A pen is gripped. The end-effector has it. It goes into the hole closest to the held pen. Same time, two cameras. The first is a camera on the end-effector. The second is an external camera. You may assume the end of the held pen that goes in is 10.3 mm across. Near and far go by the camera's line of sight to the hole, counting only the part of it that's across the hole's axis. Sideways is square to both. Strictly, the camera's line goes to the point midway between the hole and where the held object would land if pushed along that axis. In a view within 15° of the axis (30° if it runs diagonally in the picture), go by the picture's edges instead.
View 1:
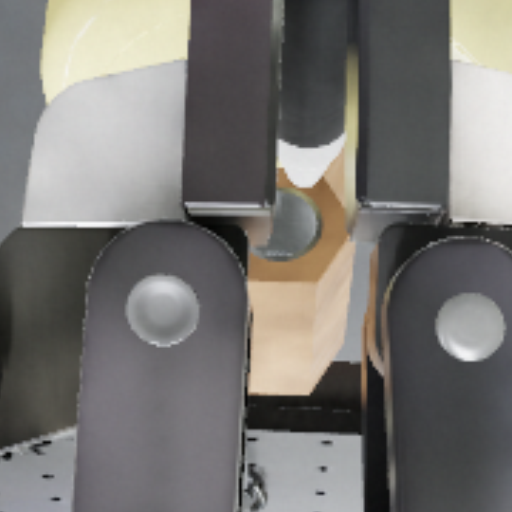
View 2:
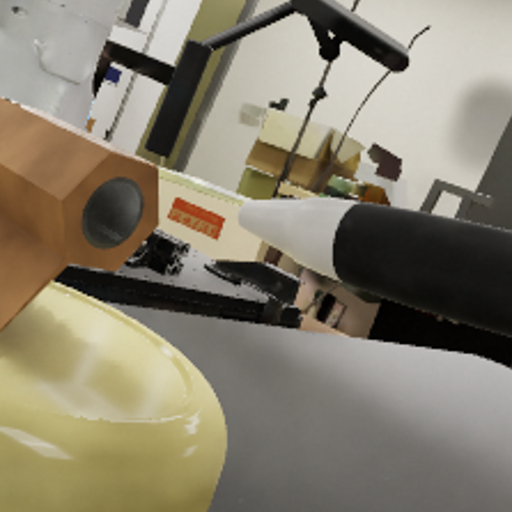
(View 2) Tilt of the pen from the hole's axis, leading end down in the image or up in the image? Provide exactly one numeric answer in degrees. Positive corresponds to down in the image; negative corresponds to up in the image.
8
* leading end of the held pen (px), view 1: x=304, y=173
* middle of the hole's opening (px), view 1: x=279, y=223
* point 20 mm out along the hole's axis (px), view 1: x=281, y=149
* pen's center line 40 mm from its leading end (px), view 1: x=314, y=14
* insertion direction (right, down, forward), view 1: [-0.02, 0.58, 0.81]
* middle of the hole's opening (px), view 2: x=113, y=213
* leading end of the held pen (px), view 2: x=245, y=214
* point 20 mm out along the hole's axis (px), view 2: x=189, y=257
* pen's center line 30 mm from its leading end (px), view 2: x=439, y=264
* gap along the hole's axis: 29.6 mm
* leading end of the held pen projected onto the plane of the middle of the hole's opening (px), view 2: x=122, y=154
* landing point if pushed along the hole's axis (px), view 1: x=298, y=283
